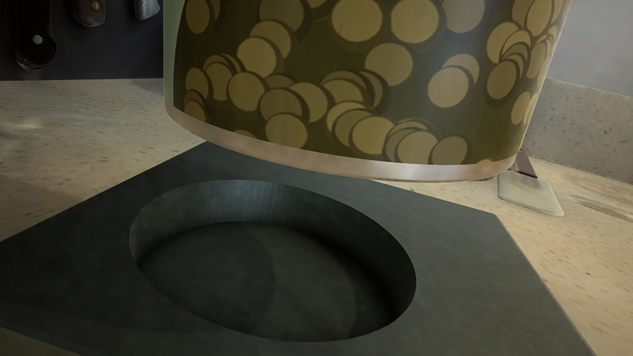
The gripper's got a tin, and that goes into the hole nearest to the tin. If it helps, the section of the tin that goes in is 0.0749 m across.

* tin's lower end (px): (338, 117)
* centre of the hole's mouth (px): (280, 235)
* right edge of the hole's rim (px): (413, 267)
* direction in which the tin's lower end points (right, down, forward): [-0.13, 0.92, 0.36]
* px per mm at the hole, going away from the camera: 1.8
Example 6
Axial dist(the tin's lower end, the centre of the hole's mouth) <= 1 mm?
no
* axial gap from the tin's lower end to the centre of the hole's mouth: 36.6 mm
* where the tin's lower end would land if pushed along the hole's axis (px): (303, 252)
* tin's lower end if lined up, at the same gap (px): (309, 106)
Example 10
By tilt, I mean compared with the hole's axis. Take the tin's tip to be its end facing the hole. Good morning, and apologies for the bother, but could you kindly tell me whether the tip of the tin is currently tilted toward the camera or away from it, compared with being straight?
Away
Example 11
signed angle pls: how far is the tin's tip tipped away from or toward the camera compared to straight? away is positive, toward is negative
+2.2°
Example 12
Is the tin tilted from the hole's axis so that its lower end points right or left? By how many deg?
right, 4.9 degrees
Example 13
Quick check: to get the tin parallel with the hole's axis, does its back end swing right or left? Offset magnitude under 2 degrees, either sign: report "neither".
right
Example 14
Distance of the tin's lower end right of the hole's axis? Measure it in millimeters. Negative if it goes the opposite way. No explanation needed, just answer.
+7.1
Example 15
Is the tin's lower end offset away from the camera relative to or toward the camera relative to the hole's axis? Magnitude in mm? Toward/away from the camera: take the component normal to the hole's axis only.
toward, 5.9 mm
